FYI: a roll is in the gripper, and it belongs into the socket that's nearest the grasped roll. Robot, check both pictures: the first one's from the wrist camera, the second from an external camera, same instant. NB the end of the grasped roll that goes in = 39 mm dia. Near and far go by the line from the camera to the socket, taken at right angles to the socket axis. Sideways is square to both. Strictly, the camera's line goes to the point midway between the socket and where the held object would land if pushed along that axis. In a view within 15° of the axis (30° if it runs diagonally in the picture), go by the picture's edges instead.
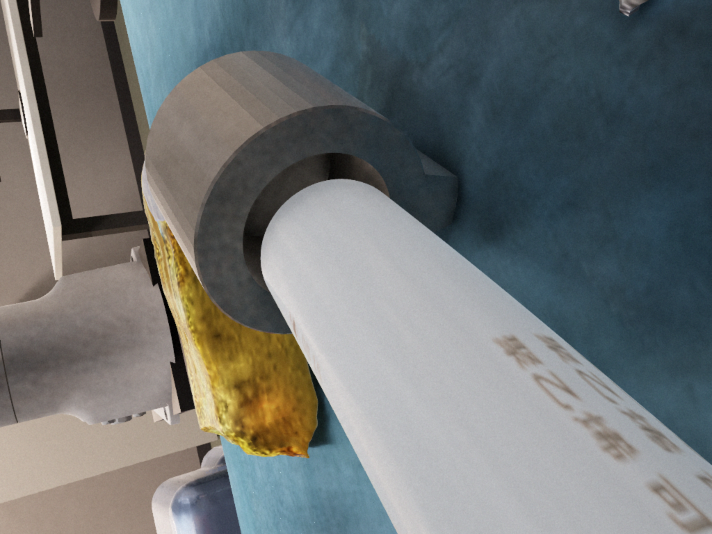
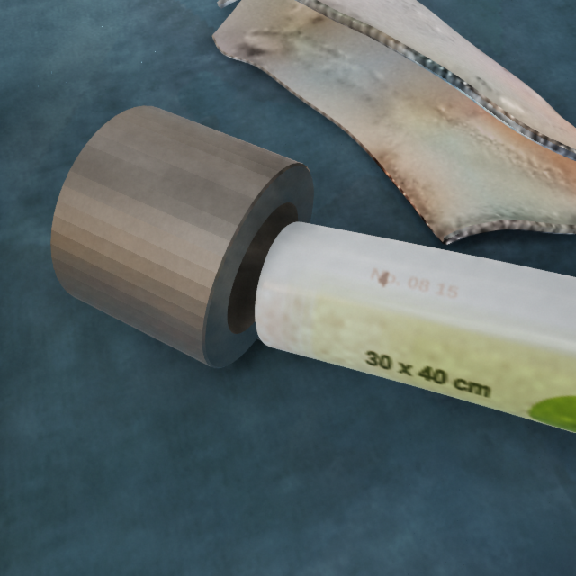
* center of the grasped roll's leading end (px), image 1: x=332, y=248
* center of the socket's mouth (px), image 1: x=320, y=230
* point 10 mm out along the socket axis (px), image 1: x=337, y=248
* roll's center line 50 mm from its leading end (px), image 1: x=412, y=348
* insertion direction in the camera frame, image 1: [-0.46, -0.50, 0.73]
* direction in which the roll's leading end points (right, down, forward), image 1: [-0.34, -0.41, 0.84]
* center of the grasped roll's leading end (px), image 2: x=280, y=283
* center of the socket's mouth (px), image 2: x=264, y=269
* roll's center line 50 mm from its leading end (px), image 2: x=446, y=324
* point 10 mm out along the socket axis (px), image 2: x=293, y=282
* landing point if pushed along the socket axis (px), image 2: x=261, y=274
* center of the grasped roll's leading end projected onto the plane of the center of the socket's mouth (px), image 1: x=321, y=236
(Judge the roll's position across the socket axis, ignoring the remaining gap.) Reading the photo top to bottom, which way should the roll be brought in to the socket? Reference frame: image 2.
Toward the top
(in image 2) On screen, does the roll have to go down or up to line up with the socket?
Up
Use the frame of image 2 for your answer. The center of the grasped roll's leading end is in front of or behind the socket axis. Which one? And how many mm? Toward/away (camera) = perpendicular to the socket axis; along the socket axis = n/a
0 mm
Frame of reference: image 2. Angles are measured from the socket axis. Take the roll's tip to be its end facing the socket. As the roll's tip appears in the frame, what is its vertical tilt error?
Tip tilted down
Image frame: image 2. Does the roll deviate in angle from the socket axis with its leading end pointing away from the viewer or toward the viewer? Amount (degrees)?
away, 4 degrees
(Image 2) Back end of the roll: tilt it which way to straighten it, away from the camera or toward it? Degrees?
Away from the camera, 4°
